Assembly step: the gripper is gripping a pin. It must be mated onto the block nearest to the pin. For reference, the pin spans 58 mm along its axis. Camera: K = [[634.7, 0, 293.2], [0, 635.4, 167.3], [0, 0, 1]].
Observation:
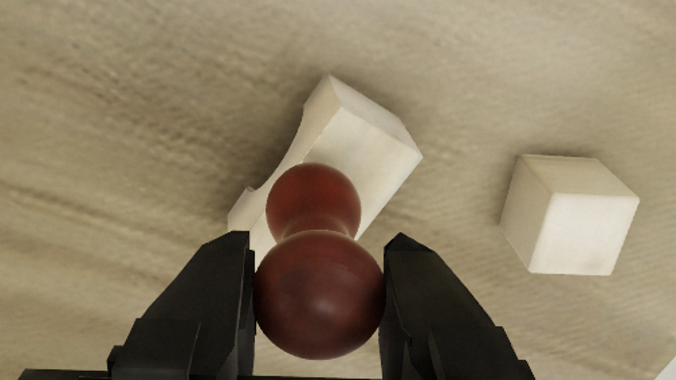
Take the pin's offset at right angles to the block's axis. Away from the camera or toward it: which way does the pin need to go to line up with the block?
away
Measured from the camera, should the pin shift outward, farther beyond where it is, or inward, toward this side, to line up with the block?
Outward
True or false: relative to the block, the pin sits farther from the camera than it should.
False
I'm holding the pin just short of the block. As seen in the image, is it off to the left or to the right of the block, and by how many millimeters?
To the left, 1.7 mm
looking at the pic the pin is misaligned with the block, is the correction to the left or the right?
to the right
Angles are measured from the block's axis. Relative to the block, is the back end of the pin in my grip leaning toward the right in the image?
No
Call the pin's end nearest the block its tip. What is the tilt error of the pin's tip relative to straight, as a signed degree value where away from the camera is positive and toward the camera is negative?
+6°
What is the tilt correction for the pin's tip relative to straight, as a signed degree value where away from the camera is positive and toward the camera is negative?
-6°
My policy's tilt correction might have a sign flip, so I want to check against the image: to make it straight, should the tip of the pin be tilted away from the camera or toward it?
The tip should be tilted toward the camera.
